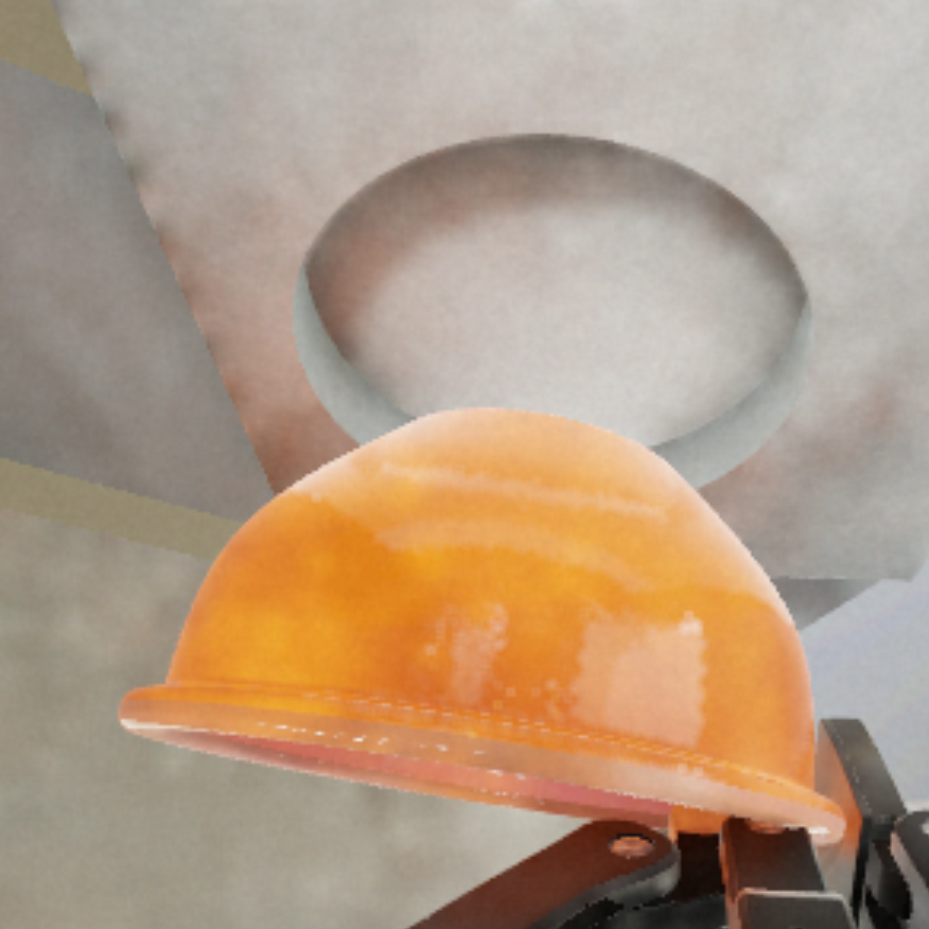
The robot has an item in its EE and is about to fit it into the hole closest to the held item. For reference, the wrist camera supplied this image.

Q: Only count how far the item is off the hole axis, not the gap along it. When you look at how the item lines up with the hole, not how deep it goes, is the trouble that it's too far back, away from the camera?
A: Yes
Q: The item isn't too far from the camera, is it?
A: Yes, it is.
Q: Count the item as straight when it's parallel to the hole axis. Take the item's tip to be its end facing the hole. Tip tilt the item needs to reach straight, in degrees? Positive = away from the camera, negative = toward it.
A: +15°
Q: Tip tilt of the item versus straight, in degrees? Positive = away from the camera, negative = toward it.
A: -15°
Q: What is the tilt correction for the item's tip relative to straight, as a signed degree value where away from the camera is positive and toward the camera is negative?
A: +15°
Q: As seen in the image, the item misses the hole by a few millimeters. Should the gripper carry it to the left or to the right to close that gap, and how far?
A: To the right, 1.1 mm
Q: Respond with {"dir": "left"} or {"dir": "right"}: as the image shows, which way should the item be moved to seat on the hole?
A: {"dir": "right"}
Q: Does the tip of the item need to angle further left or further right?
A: Further left
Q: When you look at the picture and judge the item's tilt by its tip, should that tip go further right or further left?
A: The tip should go further left.
